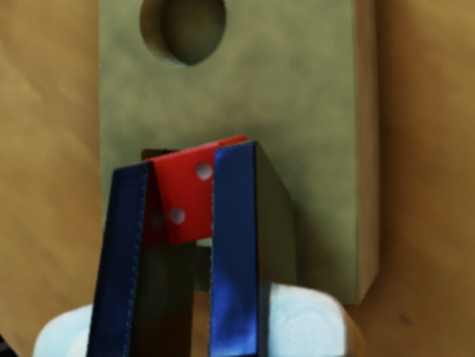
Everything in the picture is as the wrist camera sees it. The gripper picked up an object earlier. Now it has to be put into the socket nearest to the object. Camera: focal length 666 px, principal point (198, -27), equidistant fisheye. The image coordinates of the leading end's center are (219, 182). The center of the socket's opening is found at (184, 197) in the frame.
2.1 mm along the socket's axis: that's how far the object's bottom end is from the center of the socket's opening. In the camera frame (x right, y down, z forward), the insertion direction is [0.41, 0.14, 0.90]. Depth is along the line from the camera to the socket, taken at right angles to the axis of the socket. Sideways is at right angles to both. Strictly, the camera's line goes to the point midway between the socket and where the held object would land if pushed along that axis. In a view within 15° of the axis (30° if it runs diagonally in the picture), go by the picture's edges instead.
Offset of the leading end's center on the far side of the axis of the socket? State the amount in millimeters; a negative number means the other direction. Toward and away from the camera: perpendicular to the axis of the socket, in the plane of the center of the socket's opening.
-9.2

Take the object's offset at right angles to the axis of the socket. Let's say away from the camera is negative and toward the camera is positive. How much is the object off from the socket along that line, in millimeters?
+9.2 mm

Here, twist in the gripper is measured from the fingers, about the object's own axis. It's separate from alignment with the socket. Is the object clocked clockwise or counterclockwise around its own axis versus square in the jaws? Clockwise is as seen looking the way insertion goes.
counterclockwise

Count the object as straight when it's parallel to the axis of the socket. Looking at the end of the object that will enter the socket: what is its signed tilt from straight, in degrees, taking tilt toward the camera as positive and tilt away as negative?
-4°

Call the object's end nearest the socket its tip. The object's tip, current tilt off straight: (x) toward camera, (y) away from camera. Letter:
y

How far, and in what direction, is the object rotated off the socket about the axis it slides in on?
15 degrees counterclockwise

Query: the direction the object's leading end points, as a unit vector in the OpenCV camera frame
[0.34, 0.15, 0.93]

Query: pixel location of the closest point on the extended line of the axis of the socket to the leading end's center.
(179, 199)

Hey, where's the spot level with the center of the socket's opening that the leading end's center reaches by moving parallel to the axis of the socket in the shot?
(223, 181)

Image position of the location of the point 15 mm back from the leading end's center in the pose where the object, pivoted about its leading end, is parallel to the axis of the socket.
(185, 196)
